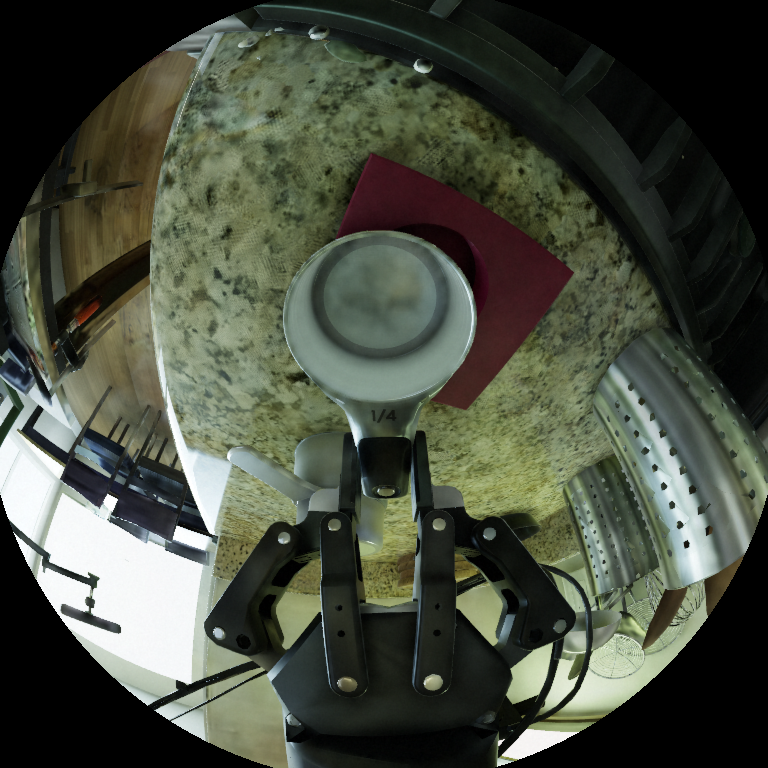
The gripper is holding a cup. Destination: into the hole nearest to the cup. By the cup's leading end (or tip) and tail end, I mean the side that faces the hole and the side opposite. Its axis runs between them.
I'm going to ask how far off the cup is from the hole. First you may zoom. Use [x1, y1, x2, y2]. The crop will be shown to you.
[190, 140, 530, 480]
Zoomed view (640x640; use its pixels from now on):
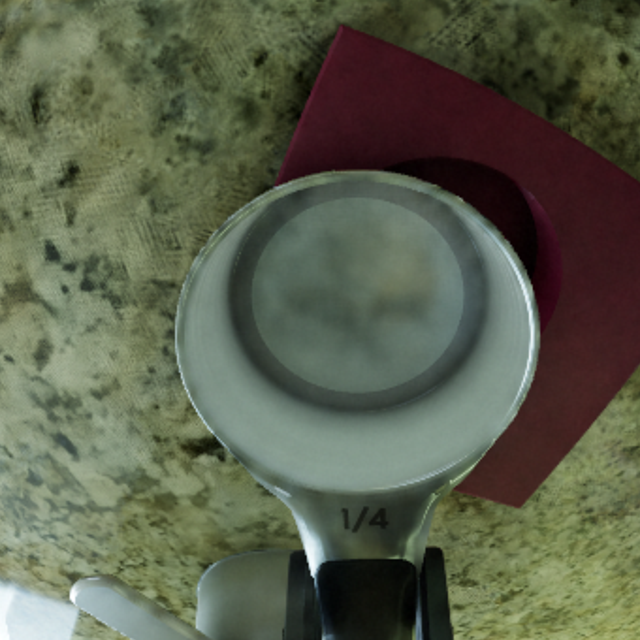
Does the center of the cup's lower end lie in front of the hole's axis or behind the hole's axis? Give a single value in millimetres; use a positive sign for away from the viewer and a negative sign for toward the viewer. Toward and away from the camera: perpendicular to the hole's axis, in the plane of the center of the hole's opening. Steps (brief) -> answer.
Leading end at (357, 300), hole at (437, 285)
Gap along the axis ≈ 8.0 mm
Pushed straight in, it lands at (356, 284)
Its miss has a component of 17.1 px toward the viewer
Scale that way ≈ 4.15 px/mm
Offset = 17.1 / 4.15 = 4.1 mm
Final answer: -4.1
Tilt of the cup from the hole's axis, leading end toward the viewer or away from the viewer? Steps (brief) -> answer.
Leading end at (357, 300)
20 mm back along its center line: (357, 344)
If it were straight, that would be at (360, 351)
The difference has a component of 8.0 px toward the viewer
At about 5.08 px/mm, that's 8.0 / 5.08 = 1.6 mm
Its tail end leans asin(1.6 / 20) = 5° that way, so its leading end points away from the viewer
Final answer: Away
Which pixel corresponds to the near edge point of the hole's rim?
(413, 159)
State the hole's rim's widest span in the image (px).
259
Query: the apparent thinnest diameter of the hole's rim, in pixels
232
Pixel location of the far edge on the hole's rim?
(454, 389)
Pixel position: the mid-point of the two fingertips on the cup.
(366, 570)
